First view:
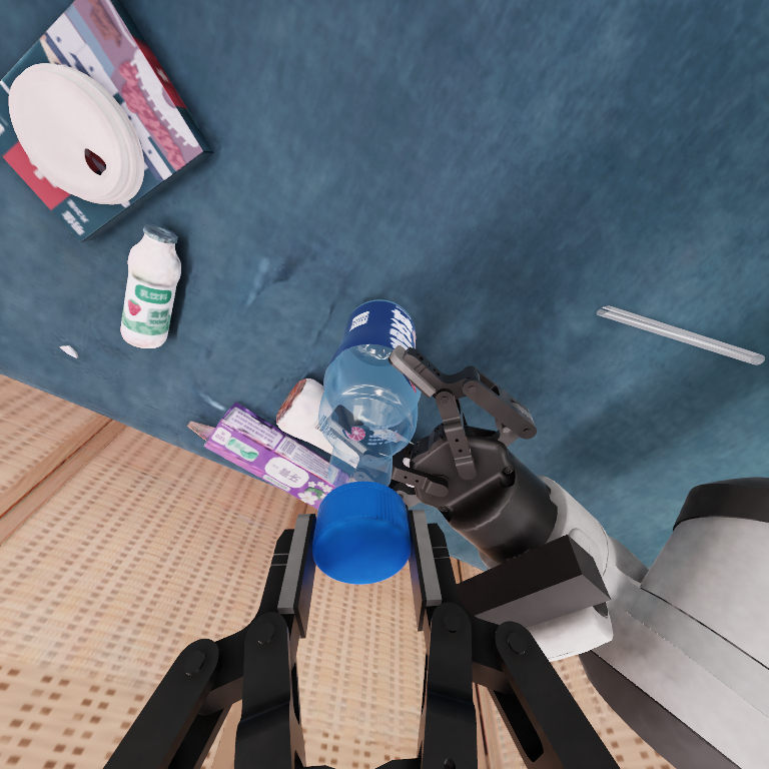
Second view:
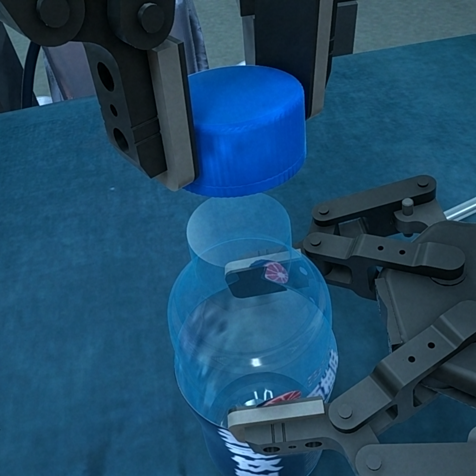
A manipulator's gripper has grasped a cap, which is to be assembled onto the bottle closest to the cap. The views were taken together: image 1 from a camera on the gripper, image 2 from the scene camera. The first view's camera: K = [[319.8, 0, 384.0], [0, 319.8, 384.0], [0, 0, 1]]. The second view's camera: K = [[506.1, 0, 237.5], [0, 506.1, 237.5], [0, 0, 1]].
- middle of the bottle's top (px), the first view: (359, 476)
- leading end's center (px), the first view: (362, 514)
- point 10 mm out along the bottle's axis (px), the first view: (357, 492)
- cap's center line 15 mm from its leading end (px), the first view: (362, 543)
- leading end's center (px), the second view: (235, 157)
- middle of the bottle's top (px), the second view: (238, 226)
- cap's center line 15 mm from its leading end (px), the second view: (230, 110)
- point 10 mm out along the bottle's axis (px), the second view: (235, 204)
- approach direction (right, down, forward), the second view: [0.08, 0.64, 0.76]
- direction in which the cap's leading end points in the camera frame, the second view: [0.11, 0.77, 0.63]
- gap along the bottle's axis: 24 mm
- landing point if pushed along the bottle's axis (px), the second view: (242, 214)
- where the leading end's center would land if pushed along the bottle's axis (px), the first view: (367, 473)
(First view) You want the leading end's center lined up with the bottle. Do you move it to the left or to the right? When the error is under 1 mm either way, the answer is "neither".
left
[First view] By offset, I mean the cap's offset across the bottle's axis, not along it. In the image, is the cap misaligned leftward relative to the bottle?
No
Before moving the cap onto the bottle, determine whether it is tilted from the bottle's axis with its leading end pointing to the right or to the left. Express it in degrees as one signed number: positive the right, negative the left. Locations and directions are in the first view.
-4
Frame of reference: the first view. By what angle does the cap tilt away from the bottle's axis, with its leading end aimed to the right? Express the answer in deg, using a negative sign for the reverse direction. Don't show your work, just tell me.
-4
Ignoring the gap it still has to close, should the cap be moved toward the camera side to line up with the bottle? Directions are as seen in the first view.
No
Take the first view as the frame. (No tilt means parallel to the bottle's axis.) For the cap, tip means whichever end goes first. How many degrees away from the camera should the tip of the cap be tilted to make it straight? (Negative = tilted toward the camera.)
-9°
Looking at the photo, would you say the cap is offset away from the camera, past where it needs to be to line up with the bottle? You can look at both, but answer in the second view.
Yes
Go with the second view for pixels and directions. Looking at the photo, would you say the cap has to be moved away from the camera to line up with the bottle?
No
